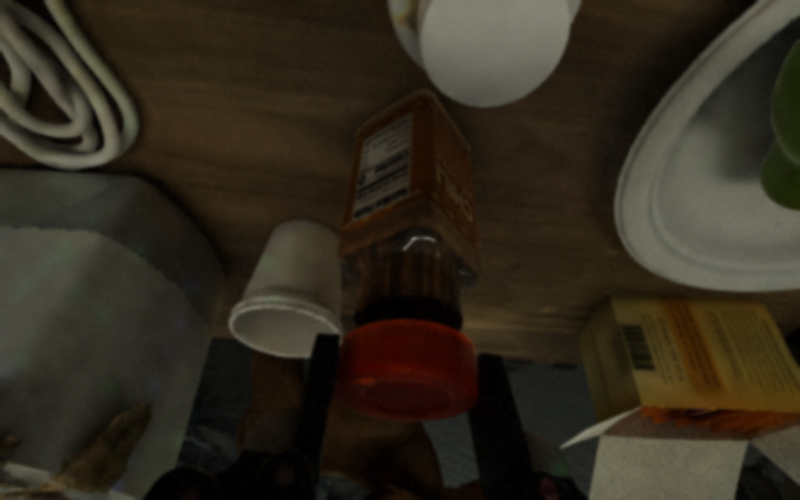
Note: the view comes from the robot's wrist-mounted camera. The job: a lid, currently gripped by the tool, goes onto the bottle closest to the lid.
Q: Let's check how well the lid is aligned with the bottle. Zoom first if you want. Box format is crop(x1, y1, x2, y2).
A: crop(270, 230, 490, 450)
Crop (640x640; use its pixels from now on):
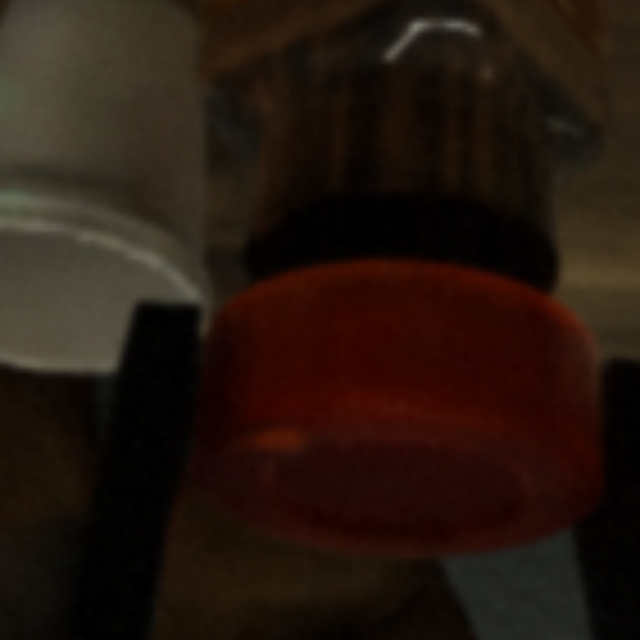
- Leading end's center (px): x=400, y=358
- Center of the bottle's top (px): x=400, y=270
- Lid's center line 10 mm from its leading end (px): x=397, y=444
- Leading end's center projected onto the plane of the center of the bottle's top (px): x=402, y=277
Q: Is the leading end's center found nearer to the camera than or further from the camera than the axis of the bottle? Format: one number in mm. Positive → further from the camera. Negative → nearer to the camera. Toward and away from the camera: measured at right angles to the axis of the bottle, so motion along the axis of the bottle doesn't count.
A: 1.7
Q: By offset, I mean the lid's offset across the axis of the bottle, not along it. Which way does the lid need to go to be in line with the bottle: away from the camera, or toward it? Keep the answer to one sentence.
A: It needs to go toward the camera.
